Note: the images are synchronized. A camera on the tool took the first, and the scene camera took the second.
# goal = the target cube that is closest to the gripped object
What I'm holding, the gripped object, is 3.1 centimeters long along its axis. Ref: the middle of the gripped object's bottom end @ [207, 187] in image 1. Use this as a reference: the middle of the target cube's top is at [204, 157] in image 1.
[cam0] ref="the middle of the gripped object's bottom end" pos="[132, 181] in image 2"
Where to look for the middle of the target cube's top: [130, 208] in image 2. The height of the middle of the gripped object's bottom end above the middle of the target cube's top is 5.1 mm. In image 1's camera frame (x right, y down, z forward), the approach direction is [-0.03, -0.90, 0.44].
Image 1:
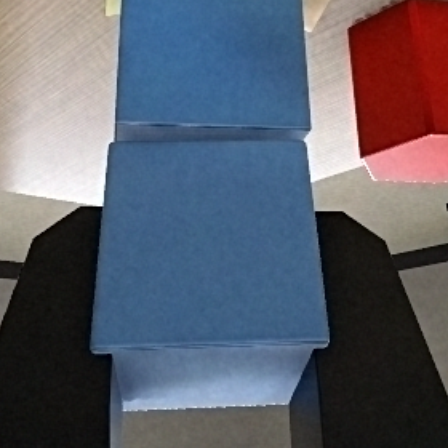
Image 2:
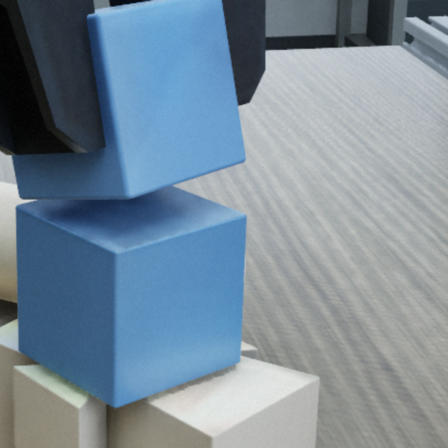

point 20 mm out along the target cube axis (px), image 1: [204, 278]
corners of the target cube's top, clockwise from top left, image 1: [113, 122], [313, 130], [274, 184], [112, 180]
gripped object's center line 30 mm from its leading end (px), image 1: [209, 374]
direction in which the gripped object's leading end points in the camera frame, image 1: [-0.05, -0.77, 0.64]
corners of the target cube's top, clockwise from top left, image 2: [12, 205], [142, 172], [249, 211], [115, 251]
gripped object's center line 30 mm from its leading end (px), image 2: [104, 14]
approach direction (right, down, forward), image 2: [0.01, 0.94, 0.35]
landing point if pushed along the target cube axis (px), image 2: [132, 208]
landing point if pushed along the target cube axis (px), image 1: [207, 158]
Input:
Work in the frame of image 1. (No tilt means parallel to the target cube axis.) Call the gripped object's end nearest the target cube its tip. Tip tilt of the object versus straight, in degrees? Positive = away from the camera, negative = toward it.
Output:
+14°
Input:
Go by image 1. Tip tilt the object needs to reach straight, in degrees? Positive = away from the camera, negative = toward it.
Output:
-14°
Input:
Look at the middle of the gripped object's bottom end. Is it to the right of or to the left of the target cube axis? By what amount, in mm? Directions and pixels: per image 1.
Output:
0 mm
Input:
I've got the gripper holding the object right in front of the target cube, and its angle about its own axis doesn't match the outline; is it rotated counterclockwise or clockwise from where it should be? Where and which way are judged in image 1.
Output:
It's rotated 6° counterclockwise from where it should be.
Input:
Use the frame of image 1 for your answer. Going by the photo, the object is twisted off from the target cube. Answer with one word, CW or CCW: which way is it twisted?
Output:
CCW
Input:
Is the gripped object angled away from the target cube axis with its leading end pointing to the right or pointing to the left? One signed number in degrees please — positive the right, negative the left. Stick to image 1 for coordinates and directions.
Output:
-1
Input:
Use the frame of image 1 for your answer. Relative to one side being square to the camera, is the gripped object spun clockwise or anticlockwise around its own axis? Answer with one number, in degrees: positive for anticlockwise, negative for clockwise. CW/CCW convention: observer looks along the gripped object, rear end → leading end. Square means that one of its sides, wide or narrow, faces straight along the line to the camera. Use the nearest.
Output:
-1
